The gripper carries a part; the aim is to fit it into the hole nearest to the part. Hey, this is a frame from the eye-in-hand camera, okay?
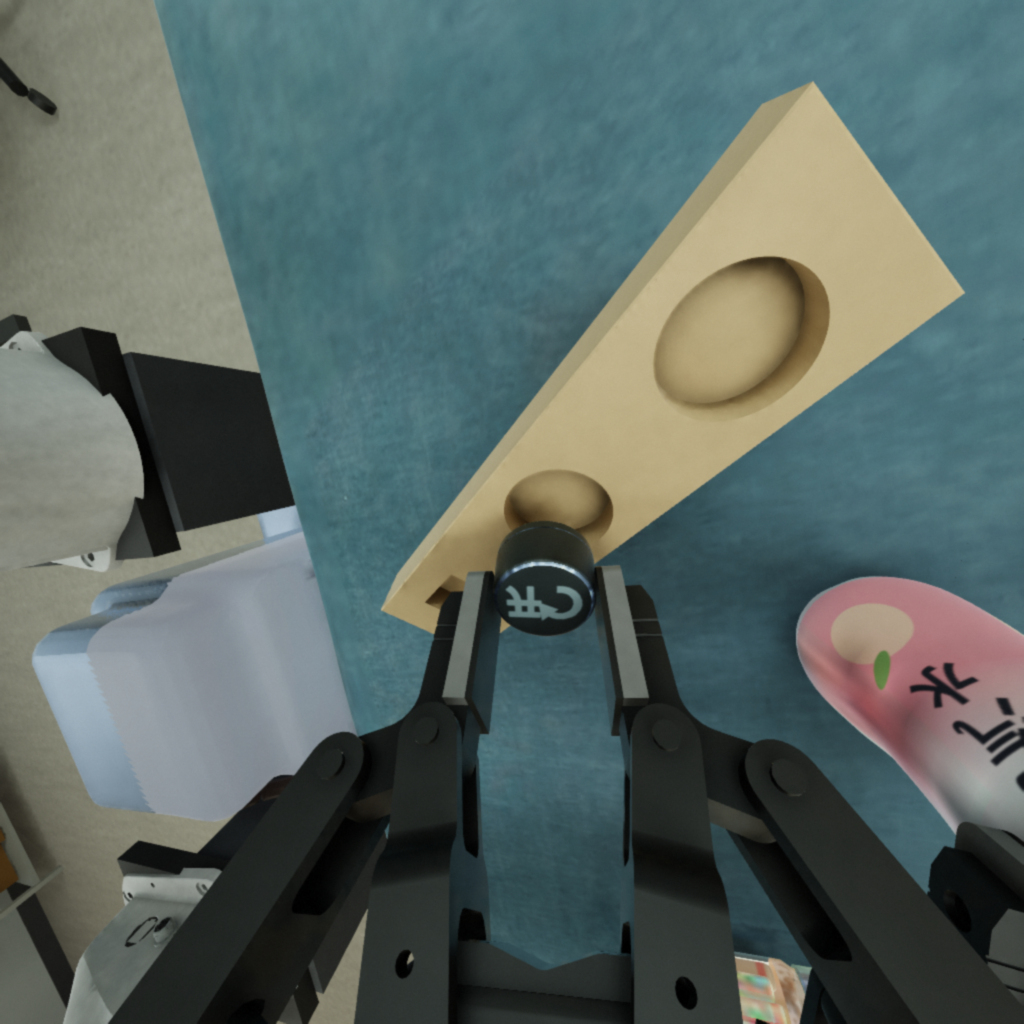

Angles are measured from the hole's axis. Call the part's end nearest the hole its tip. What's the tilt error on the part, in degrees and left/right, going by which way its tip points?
2.3° left

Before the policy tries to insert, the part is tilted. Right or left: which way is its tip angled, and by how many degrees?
Left, 2.3 degrees

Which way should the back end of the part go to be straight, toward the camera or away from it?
Away from the camera, by 9.9°.

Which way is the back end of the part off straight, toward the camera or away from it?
Toward the camera, by 9.9°.

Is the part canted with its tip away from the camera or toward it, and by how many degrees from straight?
Tip away from the camera, 9.9°

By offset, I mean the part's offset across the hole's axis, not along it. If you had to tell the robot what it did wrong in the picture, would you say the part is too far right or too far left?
I'd say it's too far left.

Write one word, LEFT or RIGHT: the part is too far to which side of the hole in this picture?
LEFT

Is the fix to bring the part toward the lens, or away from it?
Toward the lens, 8 mm.

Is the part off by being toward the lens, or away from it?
Away from the lens, 8 mm.
